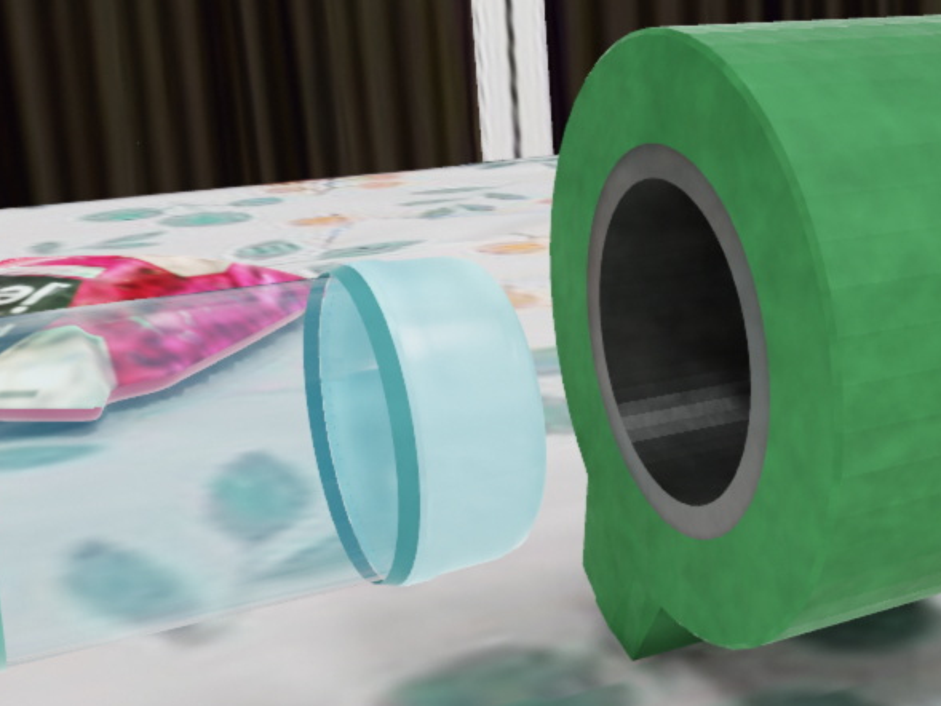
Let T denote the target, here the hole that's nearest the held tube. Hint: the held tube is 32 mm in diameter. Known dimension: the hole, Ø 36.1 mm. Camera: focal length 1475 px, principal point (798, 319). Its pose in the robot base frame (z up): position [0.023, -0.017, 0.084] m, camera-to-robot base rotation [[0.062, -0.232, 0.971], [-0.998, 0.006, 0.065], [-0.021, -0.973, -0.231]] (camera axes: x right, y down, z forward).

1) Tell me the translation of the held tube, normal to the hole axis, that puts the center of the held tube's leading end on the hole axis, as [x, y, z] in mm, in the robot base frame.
[0.9, 0.7, 2.9]
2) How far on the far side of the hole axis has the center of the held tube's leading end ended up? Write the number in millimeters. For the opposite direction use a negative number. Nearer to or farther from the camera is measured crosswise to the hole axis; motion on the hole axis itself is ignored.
-0.3
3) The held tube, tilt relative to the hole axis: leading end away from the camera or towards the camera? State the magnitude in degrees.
1° away
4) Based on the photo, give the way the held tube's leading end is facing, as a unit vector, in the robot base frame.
[0.59, -0.81, 0.00]
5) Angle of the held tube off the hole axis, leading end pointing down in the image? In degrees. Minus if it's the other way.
0
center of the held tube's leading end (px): (492, 403)
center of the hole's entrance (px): (668, 343)
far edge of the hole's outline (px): (604, 355)
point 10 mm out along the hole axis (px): (583, 357)
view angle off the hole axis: 65°
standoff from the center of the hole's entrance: 20.8 mm
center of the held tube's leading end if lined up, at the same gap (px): (486, 372)
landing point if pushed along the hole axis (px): (674, 371)
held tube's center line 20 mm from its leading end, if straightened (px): (291, 438)
